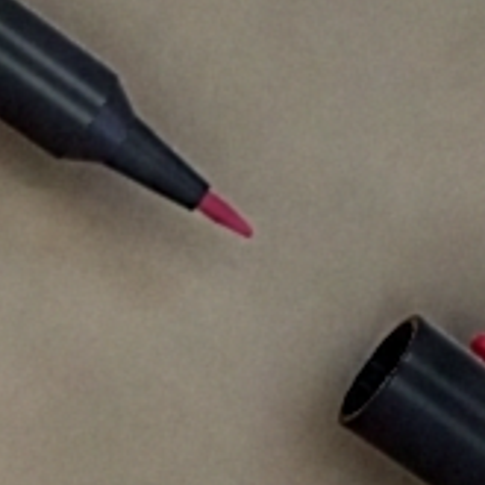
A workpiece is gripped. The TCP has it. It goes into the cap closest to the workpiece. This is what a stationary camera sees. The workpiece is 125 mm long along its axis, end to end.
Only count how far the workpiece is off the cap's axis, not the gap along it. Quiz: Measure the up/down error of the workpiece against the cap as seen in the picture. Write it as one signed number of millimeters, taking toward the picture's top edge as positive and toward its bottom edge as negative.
+3 mm
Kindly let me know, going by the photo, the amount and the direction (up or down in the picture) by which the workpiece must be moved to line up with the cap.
Down, 3 mm
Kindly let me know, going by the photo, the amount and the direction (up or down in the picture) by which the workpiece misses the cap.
Up, 3 mm
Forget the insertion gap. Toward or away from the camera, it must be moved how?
Toward the camera
